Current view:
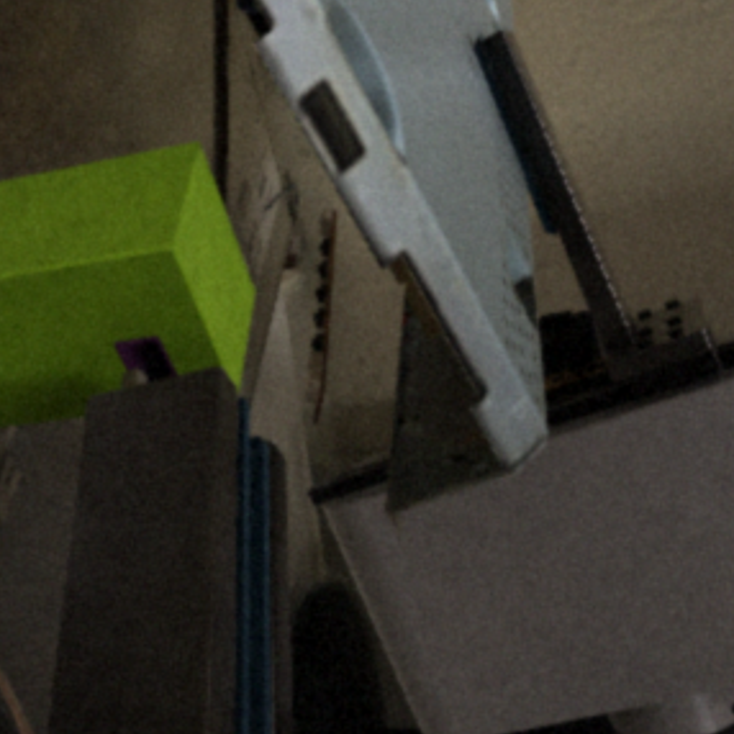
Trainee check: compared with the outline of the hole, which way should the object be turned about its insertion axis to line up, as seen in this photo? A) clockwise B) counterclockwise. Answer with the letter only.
A
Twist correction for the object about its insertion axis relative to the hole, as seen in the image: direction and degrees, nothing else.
clockwise 16°
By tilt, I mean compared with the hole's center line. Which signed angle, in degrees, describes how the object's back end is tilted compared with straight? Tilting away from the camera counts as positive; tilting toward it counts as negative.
+7°
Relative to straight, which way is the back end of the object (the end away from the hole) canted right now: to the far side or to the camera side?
Far side
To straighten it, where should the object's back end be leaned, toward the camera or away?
It should be leaned toward the camera.
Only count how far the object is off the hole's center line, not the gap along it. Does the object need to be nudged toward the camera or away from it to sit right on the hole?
Away from it
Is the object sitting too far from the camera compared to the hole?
No
